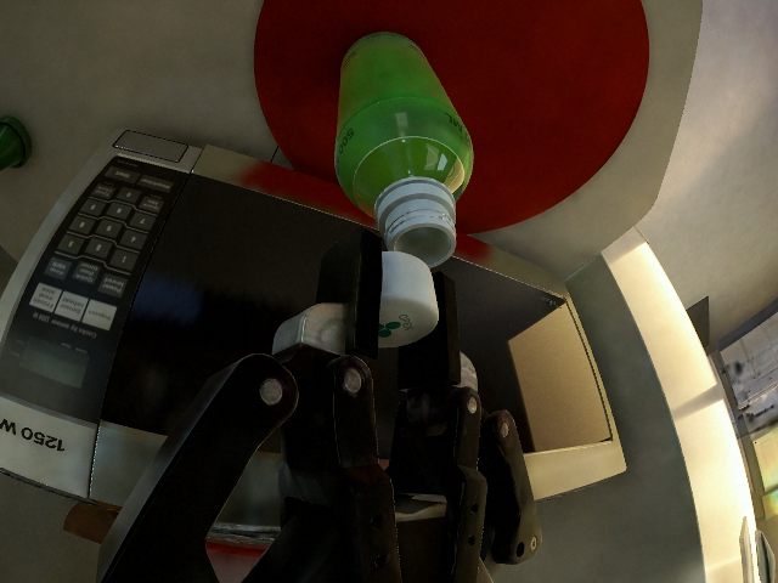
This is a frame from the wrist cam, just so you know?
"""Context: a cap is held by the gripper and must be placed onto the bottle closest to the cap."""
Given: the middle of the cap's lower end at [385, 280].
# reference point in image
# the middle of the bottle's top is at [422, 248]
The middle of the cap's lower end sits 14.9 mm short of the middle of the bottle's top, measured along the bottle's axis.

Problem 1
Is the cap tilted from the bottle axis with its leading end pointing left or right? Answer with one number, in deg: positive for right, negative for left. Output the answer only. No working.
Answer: -0.3
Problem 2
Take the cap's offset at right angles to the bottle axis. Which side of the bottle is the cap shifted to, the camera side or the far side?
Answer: The camera side, 3.3 mm.
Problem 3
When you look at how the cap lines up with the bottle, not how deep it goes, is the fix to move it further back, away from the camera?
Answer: Yes
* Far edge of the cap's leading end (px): [391, 305]
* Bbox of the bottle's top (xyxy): [388, 222, 456, 270]
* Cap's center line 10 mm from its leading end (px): [388, 305]
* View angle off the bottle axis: 47.7°
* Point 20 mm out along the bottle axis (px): [431, 293]
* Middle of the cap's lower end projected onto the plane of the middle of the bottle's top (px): [382, 247]
